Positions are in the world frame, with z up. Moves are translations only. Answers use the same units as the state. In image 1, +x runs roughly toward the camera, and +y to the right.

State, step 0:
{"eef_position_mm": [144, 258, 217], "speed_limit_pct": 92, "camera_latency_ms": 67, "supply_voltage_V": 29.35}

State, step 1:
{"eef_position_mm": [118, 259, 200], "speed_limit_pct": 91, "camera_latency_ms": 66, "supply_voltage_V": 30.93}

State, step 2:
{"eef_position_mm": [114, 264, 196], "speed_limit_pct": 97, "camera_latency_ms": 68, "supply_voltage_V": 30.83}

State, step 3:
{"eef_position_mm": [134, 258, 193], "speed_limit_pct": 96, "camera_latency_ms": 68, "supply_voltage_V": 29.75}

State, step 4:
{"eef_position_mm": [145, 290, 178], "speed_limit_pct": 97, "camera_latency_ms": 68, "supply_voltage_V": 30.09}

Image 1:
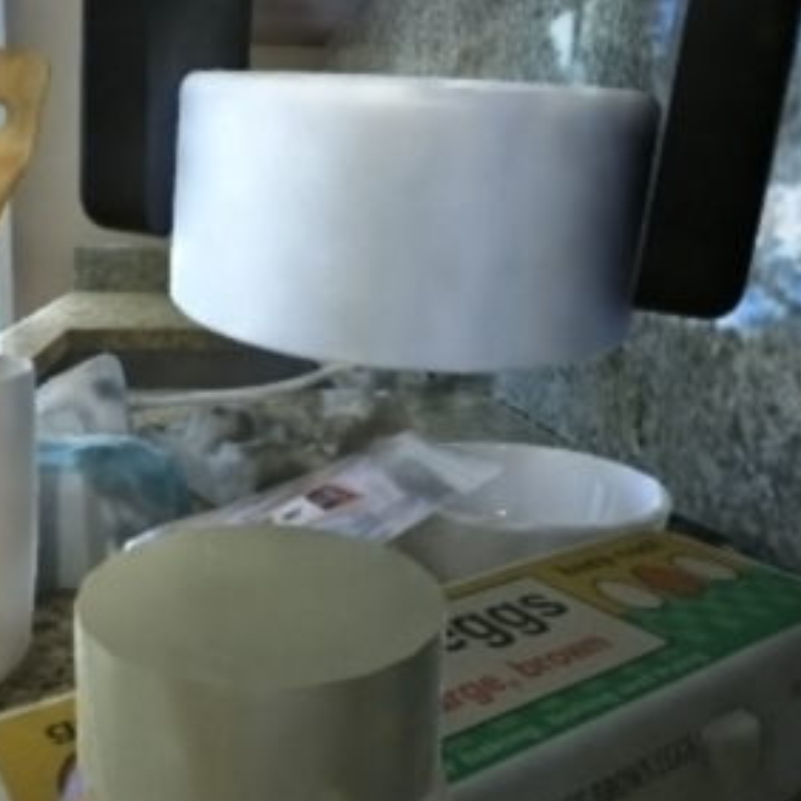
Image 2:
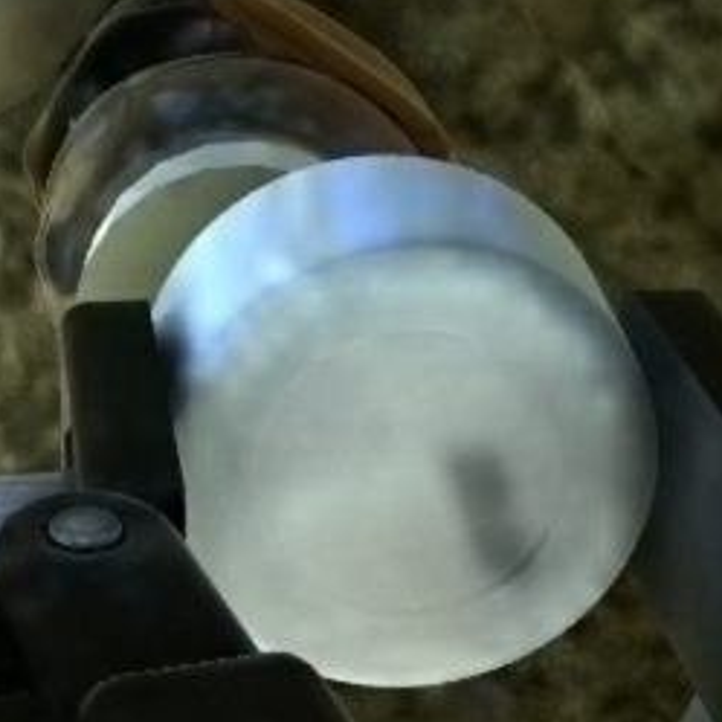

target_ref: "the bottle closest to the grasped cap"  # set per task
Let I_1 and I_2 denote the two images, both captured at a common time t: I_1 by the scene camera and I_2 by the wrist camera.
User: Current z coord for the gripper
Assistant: 178 mm
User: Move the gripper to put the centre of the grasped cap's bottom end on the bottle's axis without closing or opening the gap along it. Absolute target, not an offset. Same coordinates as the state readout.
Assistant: [146, 278, 178]
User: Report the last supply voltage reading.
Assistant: 30.09 V
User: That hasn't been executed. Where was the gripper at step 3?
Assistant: [134, 258, 193]
